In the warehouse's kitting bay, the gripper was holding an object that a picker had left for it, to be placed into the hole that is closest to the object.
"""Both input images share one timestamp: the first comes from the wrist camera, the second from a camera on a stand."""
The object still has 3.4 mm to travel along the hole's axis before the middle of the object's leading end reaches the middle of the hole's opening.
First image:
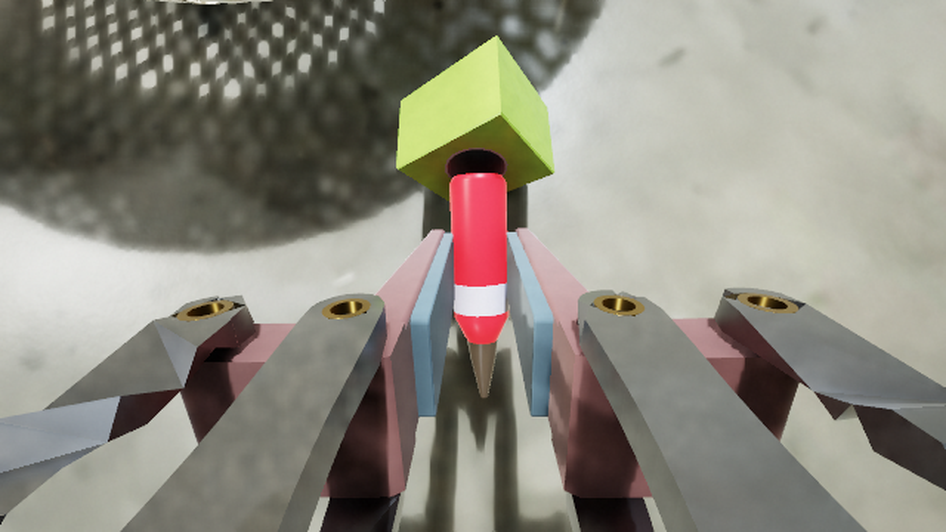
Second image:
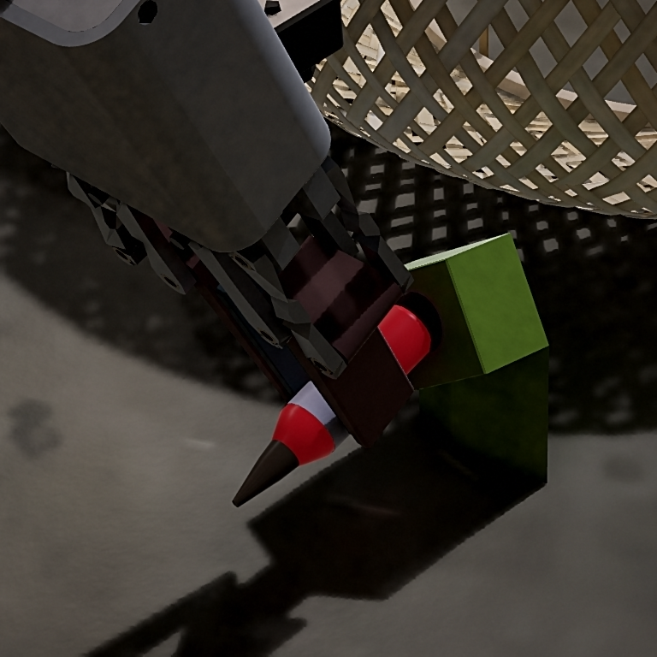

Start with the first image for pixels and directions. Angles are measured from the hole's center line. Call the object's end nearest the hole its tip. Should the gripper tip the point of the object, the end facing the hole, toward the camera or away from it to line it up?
Away from it

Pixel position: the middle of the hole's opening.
[476, 168]

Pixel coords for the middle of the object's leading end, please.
[477, 176]

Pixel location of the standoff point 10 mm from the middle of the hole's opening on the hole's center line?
[476, 196]

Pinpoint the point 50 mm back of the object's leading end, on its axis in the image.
[482, 332]

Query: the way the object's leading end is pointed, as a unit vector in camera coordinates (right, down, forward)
[-0.03, -0.99, -0.13]

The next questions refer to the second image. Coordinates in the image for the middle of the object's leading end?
[409, 325]

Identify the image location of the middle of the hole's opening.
[416, 323]

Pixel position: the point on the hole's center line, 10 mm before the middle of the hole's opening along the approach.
[392, 333]

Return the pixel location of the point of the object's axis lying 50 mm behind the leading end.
[290, 448]

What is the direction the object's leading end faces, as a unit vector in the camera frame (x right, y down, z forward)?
[0.65, -0.65, 0.39]

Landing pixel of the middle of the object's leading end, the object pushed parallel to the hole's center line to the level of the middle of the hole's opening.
[418, 322]

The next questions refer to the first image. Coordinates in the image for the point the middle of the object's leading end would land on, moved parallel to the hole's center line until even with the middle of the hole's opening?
[477, 167]

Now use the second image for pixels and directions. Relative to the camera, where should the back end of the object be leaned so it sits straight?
Toward the camera

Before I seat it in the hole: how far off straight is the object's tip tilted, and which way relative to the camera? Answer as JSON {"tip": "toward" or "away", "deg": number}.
{"tip": "toward", "deg": 18}
